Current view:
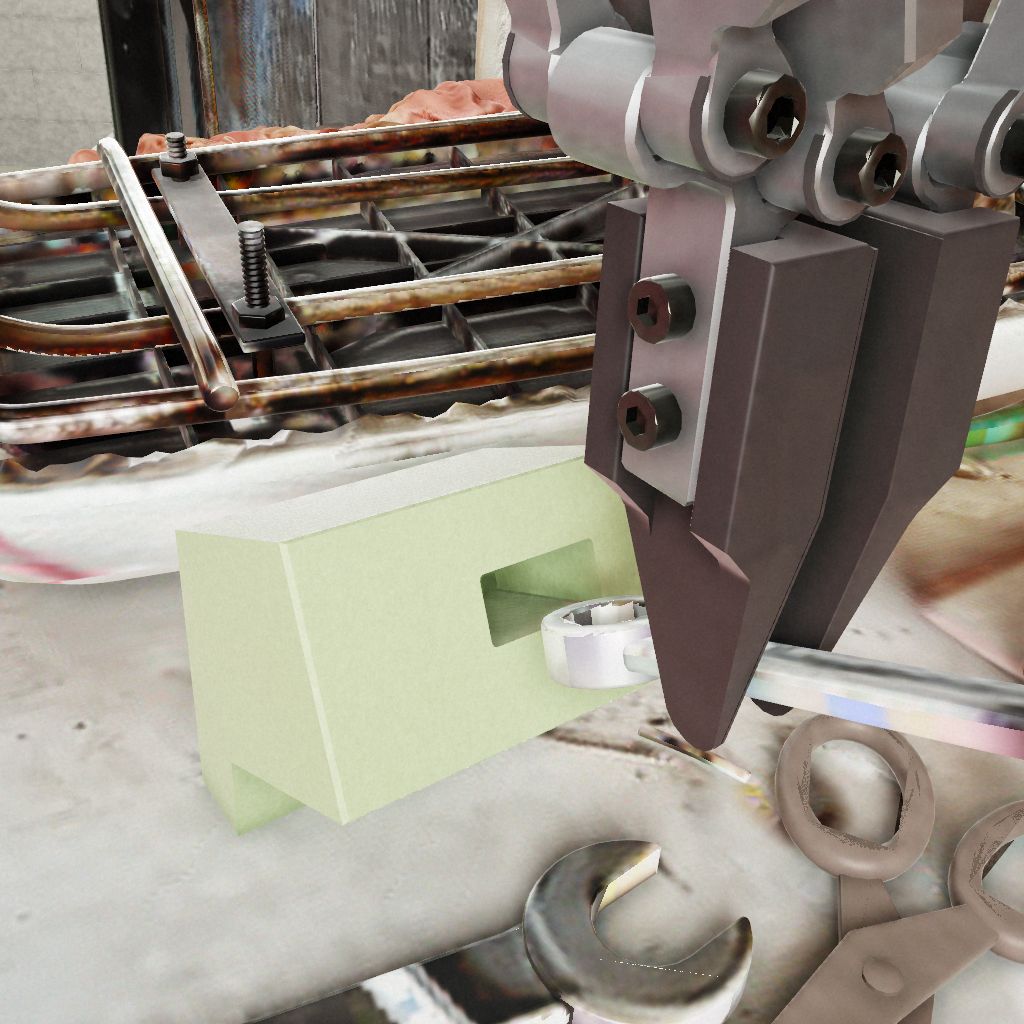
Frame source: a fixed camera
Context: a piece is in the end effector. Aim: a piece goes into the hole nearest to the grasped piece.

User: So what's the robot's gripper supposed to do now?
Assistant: Roll the piece 3° counterclockwise, as seen from its back end. Move the piece 5 mm up in the image and 5 mm away from the camera. Then slide it straight in.
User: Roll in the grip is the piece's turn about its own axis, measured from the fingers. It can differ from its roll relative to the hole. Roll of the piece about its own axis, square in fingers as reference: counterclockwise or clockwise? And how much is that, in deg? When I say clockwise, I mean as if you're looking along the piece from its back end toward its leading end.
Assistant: Clockwise, 3°
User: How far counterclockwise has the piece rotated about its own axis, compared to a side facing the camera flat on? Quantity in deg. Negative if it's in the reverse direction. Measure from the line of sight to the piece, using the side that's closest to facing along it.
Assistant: 23
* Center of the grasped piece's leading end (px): (570, 631)
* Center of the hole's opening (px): (544, 591)
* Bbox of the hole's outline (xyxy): [478, 537, 603, 648]
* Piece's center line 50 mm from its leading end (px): (884, 689)
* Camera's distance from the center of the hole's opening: 16.5 cm
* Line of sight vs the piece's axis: 39°
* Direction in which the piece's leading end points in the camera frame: [-0.58, -0.03, 0.81]
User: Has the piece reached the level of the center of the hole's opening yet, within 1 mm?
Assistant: No
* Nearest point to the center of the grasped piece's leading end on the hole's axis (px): (604, 599)
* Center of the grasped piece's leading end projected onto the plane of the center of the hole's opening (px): (510, 620)
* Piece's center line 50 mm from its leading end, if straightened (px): (885, 690)
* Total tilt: 0°
